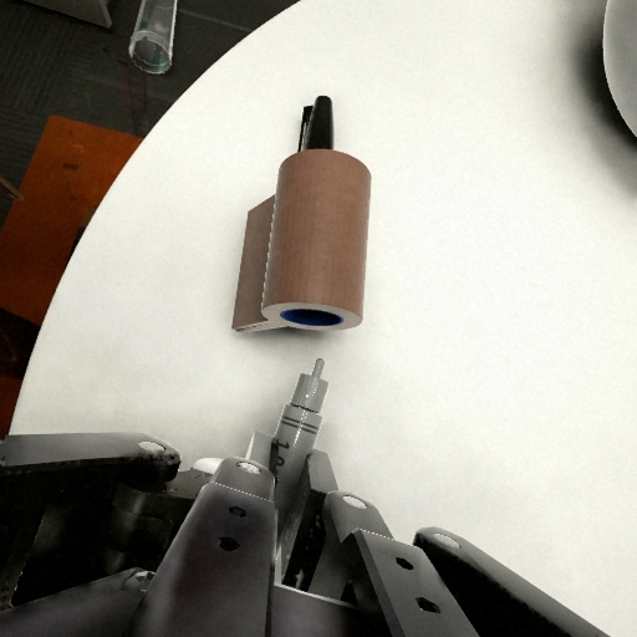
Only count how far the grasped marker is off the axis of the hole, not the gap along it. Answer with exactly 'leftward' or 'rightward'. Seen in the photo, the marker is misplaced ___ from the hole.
rightward
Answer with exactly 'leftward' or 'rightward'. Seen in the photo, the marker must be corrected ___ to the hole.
leftward
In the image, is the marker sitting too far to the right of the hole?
Yes
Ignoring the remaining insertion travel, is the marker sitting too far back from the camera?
Yes.
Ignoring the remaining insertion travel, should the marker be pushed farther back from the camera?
No.
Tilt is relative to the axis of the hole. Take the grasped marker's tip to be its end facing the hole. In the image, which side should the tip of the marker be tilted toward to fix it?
Left
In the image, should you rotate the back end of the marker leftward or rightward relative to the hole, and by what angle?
Rightward, 13°
